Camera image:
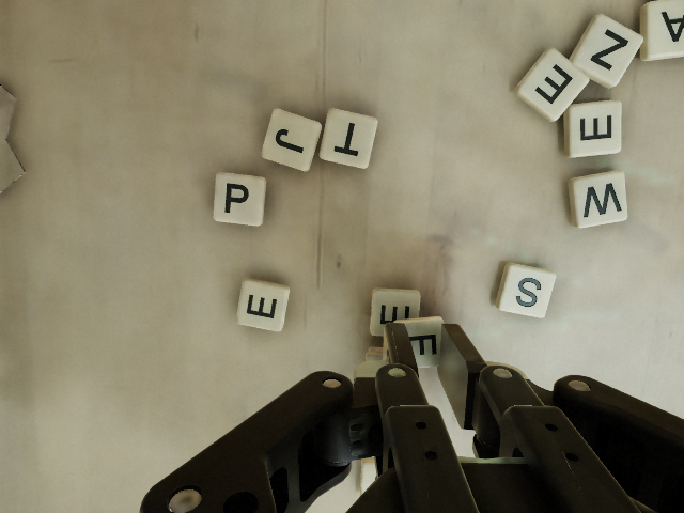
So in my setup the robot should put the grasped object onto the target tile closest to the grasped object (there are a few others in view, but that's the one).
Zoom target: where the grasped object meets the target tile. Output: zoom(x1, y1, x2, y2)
zoom(310, 280, 490, 460)
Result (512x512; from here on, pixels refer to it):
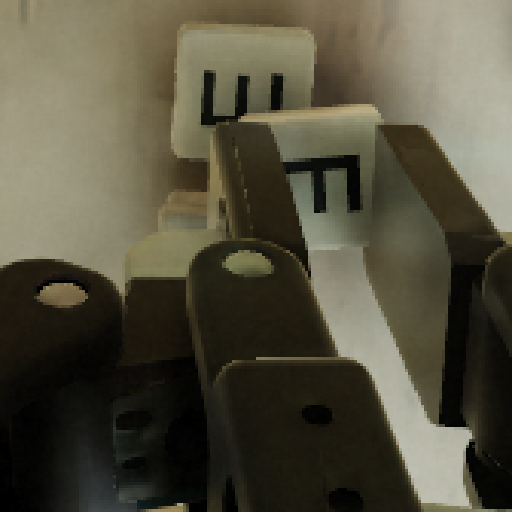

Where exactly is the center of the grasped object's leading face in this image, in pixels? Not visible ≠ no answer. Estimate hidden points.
(309, 173)

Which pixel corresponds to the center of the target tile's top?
(243, 98)

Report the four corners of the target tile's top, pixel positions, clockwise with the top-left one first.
(179, 27), (318, 35), (307, 168), (170, 160)

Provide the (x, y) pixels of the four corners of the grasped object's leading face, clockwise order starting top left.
(235, 113), (376, 101), (383, 232), (245, 244)

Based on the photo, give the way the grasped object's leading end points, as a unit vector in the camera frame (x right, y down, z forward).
[0.00, -0.19, 0.98]

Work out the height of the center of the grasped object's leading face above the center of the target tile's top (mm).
4.7 mm

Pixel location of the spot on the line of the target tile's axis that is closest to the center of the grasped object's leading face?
(246, 109)

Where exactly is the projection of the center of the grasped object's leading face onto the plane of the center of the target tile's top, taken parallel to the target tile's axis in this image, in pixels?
(305, 161)

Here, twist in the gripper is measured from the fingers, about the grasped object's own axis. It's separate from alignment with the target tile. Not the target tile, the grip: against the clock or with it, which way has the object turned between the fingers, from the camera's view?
against

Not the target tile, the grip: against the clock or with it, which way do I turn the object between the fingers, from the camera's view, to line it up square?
with

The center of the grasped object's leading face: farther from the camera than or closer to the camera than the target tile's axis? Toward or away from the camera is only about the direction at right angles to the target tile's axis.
Farther

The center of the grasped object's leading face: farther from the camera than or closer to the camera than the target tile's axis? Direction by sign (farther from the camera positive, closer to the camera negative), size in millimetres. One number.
11.4

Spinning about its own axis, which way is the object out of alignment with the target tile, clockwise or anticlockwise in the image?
It's out anticlockwise.
